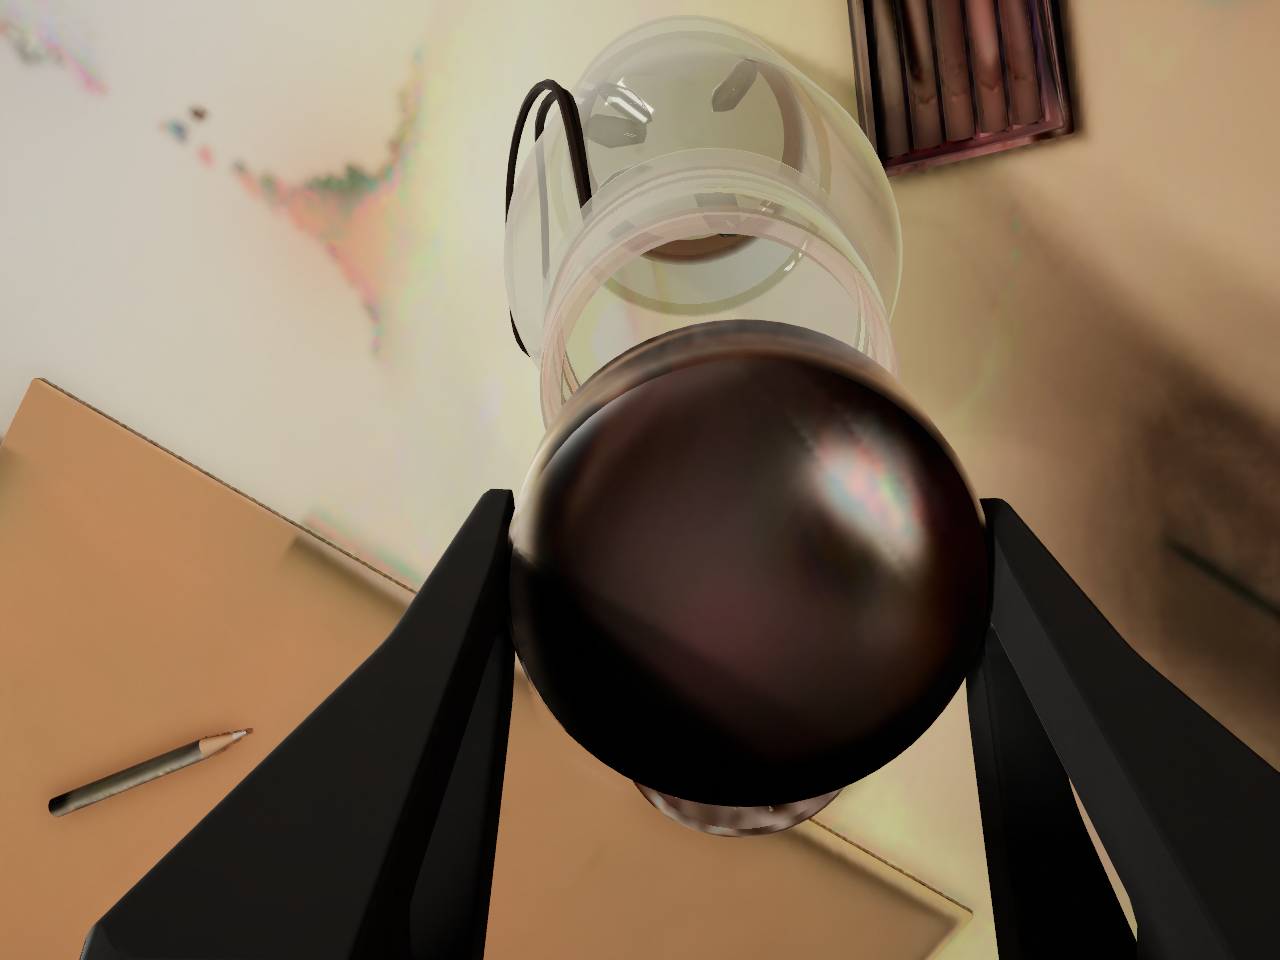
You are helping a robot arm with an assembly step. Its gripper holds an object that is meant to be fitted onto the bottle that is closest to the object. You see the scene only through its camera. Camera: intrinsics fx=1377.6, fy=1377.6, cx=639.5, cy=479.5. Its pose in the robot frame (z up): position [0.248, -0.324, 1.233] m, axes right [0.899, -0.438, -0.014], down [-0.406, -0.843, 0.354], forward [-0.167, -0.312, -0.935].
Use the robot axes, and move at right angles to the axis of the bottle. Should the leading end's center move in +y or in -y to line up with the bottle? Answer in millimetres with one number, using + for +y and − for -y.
13.5

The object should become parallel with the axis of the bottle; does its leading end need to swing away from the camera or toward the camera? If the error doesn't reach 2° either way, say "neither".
toward

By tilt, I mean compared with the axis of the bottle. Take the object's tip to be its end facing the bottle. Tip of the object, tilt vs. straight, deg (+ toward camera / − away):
-4°

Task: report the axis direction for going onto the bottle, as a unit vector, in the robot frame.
[0.00, 0.00, -1.00]

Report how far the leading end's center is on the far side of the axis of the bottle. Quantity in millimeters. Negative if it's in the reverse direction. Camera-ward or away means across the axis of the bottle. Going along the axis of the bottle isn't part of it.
14.2

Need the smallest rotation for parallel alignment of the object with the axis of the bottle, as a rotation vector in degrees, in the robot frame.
[4, -1, 0]

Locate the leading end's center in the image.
(738, 535)

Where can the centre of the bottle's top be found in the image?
(719, 393)

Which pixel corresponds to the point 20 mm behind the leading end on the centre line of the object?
(747, 594)

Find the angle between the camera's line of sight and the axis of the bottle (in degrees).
17°

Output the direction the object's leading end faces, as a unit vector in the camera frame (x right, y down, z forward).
[0.02, -0.28, 0.96]

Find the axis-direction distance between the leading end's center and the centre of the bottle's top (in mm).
13.5 mm

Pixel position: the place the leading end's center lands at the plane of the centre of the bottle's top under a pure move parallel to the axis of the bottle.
(733, 495)
